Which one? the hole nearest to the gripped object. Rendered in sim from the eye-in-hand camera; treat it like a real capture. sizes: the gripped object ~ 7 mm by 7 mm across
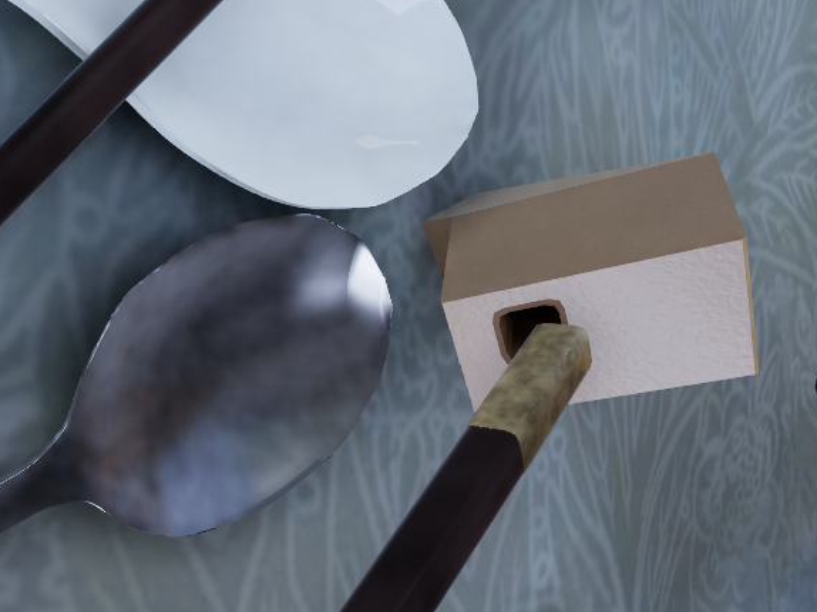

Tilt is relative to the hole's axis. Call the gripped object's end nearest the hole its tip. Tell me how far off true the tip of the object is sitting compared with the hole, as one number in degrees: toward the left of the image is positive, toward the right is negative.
-23°

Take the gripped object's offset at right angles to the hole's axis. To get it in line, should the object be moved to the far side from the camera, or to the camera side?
To the far side from the camera, 7.3 mm.

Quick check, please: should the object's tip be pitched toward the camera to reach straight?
No

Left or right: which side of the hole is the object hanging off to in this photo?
right
